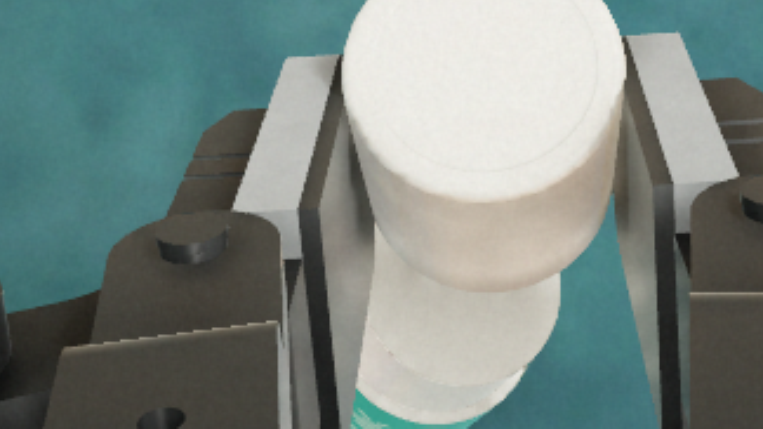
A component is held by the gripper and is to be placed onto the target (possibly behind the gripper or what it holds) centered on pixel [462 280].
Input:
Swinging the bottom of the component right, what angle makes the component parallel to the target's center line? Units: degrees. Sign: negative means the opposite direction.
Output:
-15
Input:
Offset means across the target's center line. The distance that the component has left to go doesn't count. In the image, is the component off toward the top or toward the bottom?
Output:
Top
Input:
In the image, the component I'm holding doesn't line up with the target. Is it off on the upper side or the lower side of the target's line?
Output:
upper
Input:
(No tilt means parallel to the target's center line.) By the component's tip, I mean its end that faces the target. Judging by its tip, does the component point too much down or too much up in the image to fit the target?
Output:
down
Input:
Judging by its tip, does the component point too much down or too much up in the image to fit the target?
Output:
down
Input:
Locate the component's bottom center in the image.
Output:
[489, 172]
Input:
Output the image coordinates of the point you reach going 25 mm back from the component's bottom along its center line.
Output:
[483, 68]
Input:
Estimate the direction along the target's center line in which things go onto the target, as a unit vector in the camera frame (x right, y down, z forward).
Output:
[-0.25, 0.46, 0.85]
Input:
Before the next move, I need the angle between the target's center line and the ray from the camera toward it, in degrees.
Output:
20°
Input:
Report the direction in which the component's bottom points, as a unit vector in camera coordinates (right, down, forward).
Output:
[0.01, 0.51, 0.86]
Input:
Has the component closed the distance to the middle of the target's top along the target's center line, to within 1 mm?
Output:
No
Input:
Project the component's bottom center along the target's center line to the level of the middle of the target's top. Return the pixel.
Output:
[462, 209]
